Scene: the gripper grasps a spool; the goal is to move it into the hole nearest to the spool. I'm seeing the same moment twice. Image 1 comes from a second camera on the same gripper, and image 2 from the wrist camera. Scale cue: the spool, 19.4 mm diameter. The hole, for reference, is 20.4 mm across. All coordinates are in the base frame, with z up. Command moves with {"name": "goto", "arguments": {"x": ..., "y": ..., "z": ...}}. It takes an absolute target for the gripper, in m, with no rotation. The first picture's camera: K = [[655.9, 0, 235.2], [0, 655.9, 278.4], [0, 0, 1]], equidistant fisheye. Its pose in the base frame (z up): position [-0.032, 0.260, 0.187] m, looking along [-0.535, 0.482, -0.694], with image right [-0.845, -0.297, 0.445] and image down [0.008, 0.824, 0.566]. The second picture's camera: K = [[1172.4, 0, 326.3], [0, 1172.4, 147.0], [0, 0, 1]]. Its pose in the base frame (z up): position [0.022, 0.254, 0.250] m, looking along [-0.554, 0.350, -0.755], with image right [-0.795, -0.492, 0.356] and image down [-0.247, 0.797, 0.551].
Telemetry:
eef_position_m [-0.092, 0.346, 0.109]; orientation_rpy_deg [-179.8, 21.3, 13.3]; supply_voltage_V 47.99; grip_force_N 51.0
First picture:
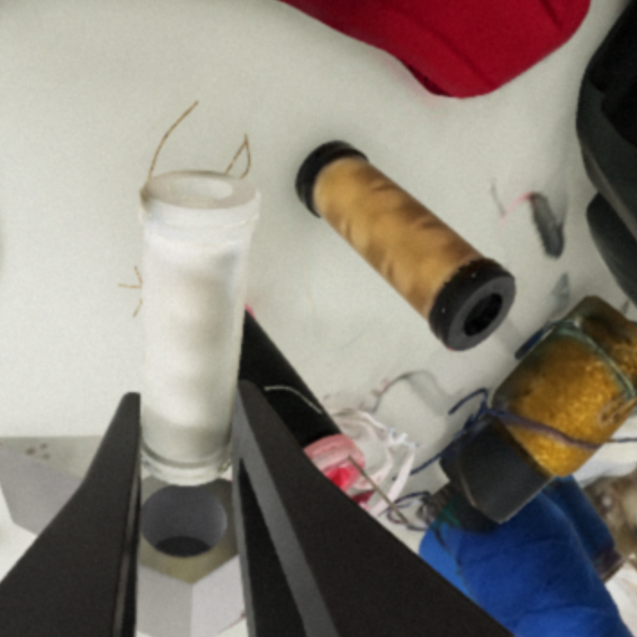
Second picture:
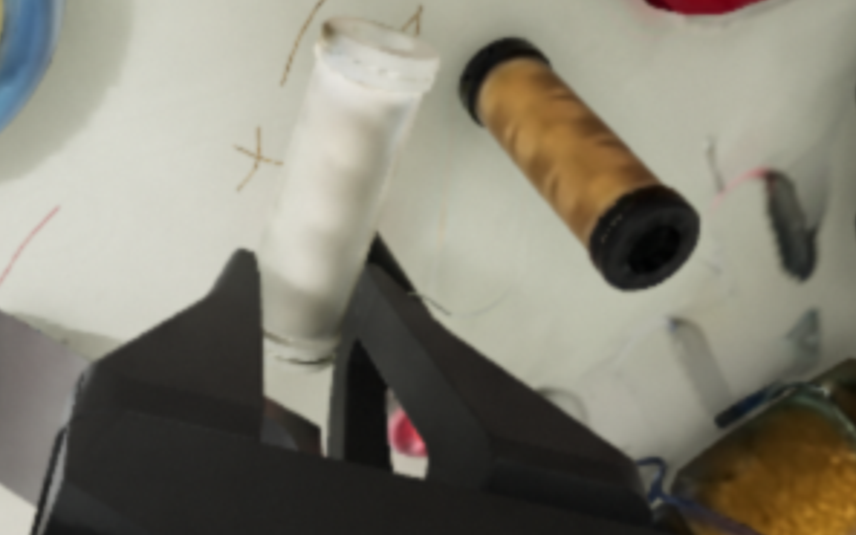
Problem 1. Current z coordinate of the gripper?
0.109
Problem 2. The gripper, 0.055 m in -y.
{"name": "goto", "arguments": {"x": -0.092, "y": 0.291, "z": 0.109}}
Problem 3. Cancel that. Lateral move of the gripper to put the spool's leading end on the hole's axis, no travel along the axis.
{"name": "goto", "arguments": {"x": -0.092, "y": 0.346, "z": 0.109}}
